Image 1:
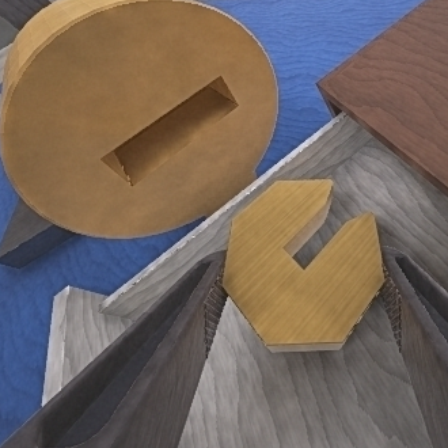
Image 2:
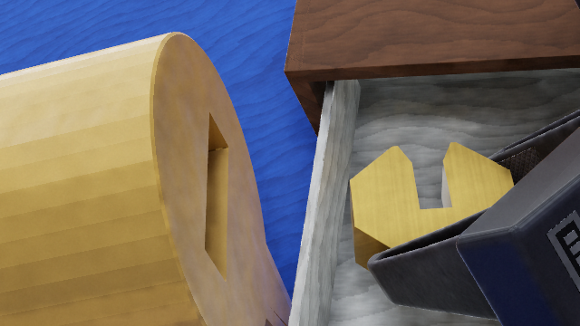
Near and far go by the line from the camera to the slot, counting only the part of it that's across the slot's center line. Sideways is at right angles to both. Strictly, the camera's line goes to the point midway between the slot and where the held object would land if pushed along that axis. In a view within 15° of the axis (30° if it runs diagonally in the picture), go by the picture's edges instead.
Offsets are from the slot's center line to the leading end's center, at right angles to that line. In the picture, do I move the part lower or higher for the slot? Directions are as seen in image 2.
Move it higher in the picture.
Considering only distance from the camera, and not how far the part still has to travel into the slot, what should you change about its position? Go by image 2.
Move it closer to the camera
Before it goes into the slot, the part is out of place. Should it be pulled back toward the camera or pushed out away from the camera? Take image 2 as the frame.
Pulled back
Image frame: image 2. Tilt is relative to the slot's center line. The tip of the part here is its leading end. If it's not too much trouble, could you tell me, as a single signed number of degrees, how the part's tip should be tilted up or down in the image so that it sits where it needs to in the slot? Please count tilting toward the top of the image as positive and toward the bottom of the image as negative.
-8°
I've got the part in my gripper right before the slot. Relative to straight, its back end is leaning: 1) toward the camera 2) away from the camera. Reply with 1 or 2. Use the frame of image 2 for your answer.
2
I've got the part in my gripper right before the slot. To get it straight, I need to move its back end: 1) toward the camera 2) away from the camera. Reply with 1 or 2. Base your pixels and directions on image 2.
1
